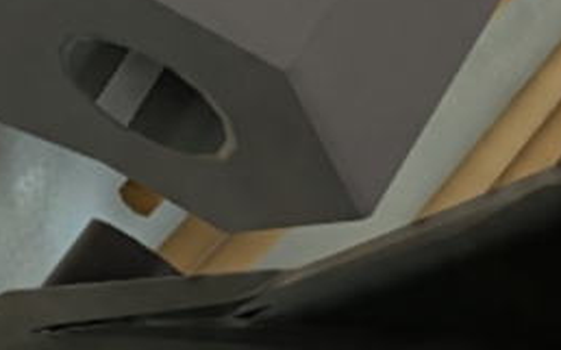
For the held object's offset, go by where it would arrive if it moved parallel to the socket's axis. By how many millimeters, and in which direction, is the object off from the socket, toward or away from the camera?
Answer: 9 mm toward the camera
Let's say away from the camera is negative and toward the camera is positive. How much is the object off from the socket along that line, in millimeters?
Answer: +9 mm
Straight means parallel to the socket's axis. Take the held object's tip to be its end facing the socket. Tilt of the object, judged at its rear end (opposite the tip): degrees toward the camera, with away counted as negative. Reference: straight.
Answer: -12°
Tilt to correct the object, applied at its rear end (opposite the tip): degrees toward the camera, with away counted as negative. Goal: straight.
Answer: 12°
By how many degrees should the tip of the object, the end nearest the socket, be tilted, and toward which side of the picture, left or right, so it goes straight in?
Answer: 5° to the left
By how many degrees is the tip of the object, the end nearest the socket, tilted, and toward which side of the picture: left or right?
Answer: 5° to the right
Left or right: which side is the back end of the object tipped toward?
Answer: Left
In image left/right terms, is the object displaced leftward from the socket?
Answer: No
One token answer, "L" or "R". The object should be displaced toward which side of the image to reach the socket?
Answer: L
